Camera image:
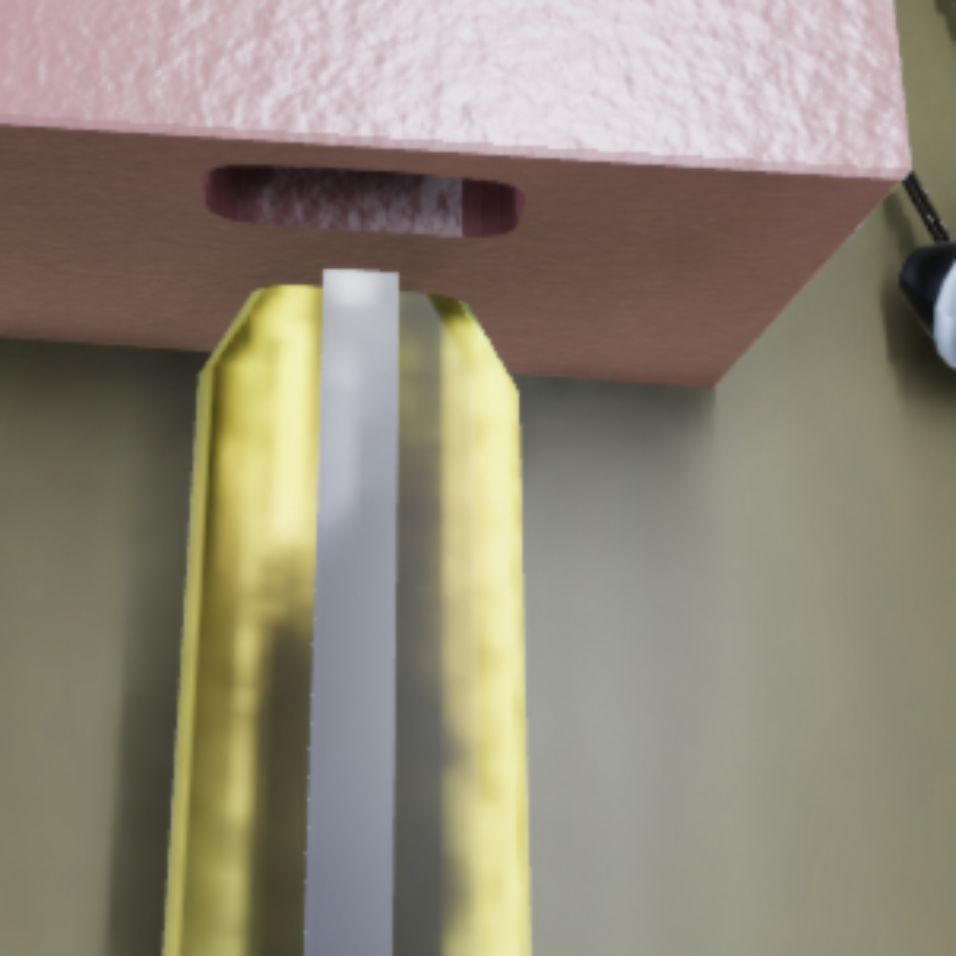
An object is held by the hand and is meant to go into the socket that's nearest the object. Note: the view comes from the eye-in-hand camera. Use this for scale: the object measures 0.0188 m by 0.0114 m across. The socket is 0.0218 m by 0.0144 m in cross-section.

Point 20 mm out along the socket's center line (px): (350, 512)
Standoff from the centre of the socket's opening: 9 mm
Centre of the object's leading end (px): (358, 297)
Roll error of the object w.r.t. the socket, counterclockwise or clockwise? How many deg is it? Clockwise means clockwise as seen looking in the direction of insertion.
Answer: 0 deg
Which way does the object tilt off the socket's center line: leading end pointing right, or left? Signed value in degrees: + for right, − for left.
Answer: -1
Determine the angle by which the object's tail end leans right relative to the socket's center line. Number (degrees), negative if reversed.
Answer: 1
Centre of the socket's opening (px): (361, 201)
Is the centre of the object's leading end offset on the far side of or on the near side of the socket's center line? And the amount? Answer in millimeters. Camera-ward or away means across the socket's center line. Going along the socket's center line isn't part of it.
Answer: Near side, 10 mm
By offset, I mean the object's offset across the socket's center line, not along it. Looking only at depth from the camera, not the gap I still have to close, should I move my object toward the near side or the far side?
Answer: Toward the far side.
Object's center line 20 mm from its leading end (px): (351, 654)
